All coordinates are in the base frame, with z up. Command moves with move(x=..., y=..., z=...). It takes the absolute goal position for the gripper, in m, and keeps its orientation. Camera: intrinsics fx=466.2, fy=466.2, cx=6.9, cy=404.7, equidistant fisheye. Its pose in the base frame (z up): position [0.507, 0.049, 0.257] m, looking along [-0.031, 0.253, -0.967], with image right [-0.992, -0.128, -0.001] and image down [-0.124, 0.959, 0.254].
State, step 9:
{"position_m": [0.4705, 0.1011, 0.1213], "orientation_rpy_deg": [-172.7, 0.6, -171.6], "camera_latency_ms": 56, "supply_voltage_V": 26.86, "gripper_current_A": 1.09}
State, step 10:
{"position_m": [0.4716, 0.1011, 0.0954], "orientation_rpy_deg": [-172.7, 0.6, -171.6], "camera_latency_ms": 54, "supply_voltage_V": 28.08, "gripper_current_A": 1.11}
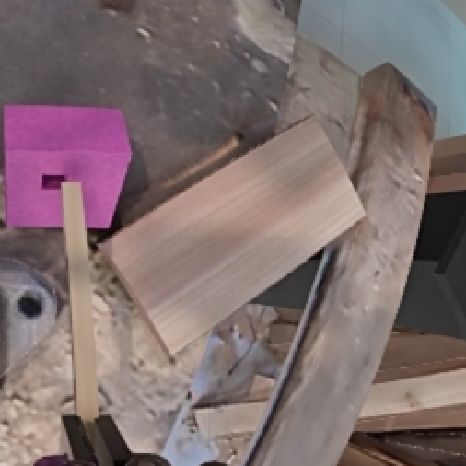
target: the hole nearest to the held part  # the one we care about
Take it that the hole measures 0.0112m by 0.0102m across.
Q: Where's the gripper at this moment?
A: [0.4716, 0.1011, 0.0954]
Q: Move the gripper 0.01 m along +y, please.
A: move(x=0.4716, y=0.1111, z=0.0954)
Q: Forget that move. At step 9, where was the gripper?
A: [0.4705, 0.1011, 0.1213]
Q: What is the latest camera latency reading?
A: 54 ms
